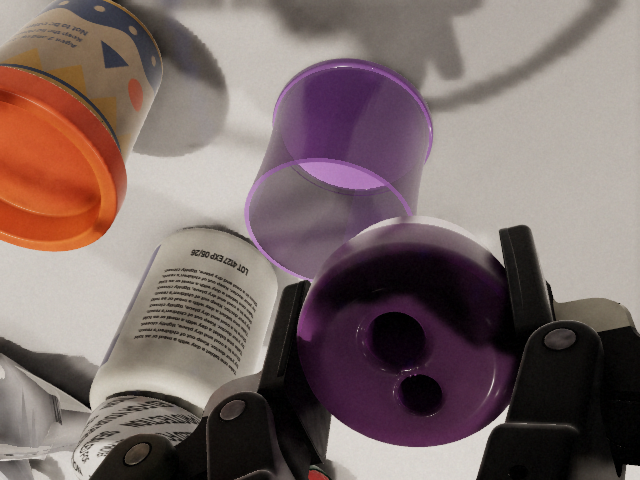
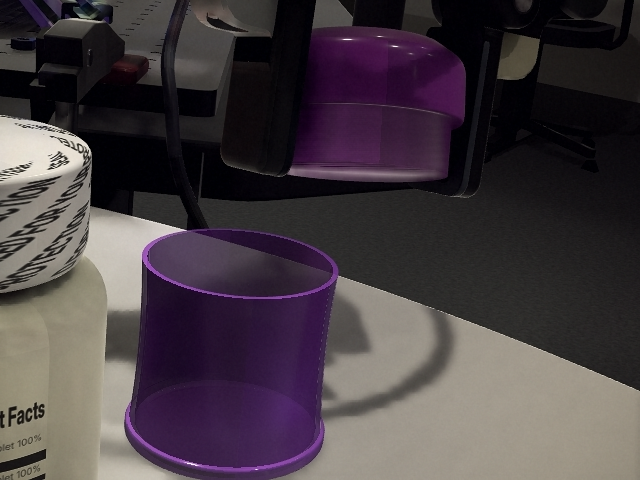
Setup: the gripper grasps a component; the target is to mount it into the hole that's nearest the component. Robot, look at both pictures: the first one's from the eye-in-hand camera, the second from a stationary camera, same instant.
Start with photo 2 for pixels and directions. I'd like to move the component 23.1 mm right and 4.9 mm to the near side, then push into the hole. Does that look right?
Not yet. That move goes the wrong way. Tilt the component's back end 3 degrees right and 21 degrees to the near side, pivoting on its leading end. Move the component 23.1 mm left and 4.9 mm to the near side. Then push it straight in.
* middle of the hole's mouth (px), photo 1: (328, 227)
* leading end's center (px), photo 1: (416, 298)
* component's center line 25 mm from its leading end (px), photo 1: (408, 355)
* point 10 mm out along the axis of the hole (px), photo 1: (321, 255)
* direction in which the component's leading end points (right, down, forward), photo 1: [0.18, -0.38, 0.91]
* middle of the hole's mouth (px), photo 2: (241, 261)
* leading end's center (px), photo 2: (356, 172)
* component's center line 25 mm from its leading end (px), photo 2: (362, 59)
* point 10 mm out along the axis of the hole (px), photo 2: (245, 218)
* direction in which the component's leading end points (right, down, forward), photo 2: [-0.05, 1.00, -0.04]
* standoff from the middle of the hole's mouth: 21.9 mm
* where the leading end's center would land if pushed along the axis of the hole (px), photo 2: (344, 265)
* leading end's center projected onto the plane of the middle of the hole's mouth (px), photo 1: (423, 232)
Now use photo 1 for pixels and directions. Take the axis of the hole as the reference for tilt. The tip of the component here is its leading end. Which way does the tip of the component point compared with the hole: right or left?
Right
